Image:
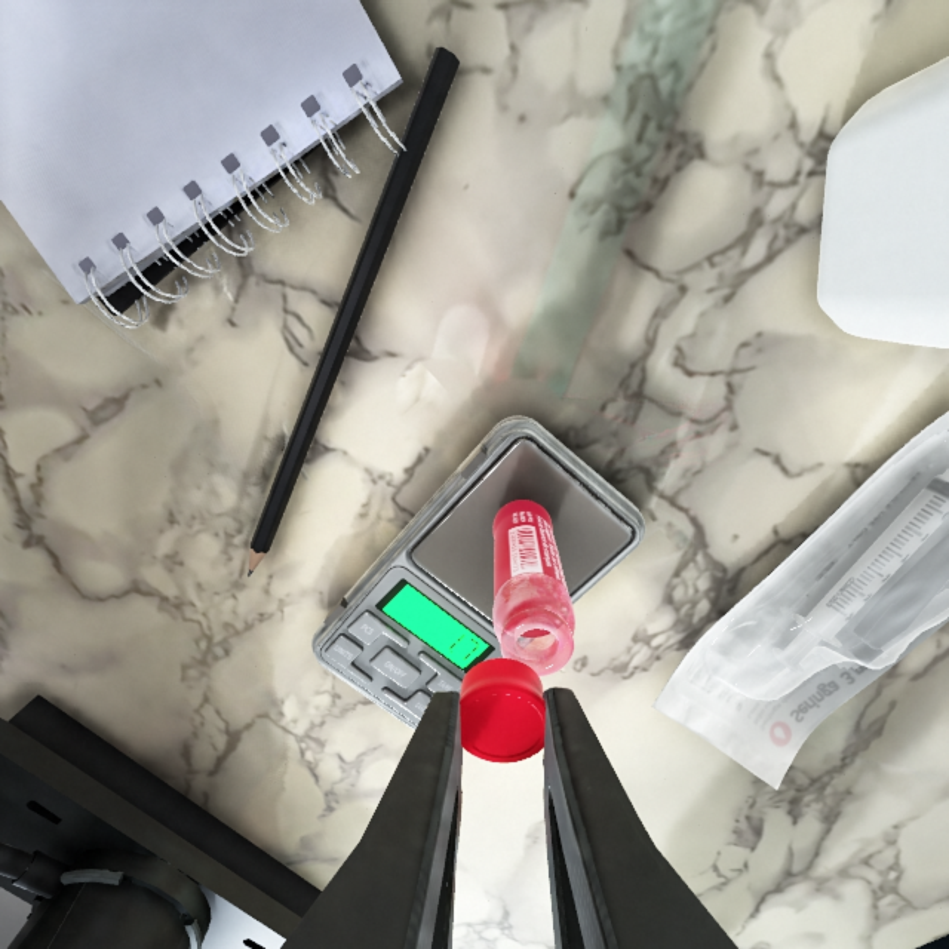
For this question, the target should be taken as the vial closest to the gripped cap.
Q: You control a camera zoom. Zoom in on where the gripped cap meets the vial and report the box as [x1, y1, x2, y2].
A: [360, 550, 600, 790]
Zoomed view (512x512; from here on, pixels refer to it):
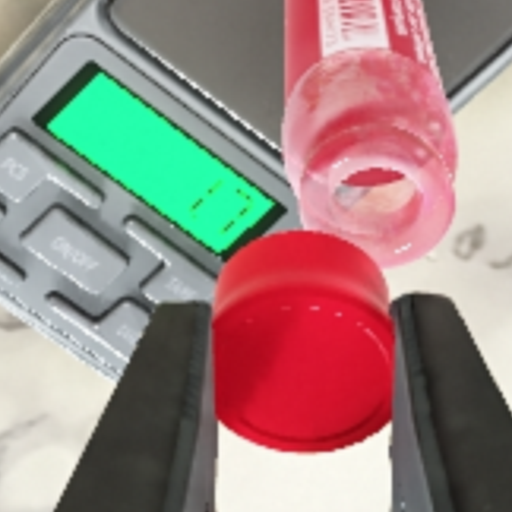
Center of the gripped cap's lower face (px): [301, 298]
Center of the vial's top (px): [377, 210]
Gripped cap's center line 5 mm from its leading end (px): [302, 340]
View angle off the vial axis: 39°
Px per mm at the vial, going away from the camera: 8.3
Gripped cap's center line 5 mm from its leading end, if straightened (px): [302, 340]
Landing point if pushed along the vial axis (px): [300, 226]
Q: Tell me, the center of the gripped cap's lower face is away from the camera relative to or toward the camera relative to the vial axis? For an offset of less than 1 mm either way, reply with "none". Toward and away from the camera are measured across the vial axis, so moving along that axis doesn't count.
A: Away
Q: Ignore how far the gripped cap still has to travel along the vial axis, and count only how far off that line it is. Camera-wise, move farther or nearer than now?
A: Nearer
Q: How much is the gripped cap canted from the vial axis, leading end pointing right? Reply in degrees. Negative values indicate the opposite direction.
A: 0
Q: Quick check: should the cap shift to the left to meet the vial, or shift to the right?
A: It should shift to the right.
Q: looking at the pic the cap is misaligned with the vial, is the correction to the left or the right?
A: to the right
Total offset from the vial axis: 8 mm
